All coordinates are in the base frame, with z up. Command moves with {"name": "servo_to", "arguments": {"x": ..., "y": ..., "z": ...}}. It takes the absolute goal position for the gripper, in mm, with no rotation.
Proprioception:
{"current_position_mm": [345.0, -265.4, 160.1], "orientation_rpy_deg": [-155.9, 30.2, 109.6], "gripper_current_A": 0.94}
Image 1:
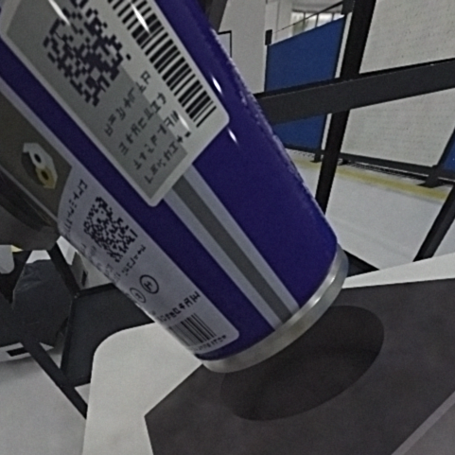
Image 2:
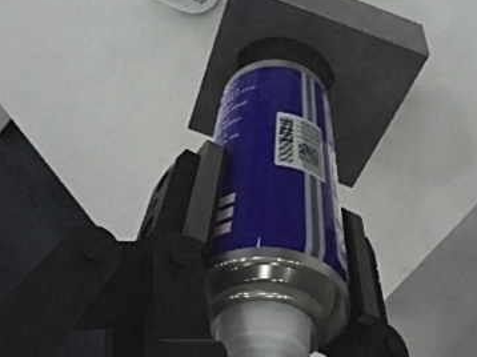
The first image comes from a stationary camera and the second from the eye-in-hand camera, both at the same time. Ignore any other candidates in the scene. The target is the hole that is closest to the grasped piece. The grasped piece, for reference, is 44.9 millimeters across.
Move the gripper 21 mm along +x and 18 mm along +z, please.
{"name": "servo_to", "arguments": {"x": 366.0, "y": -265.4, "z": 178.1}}
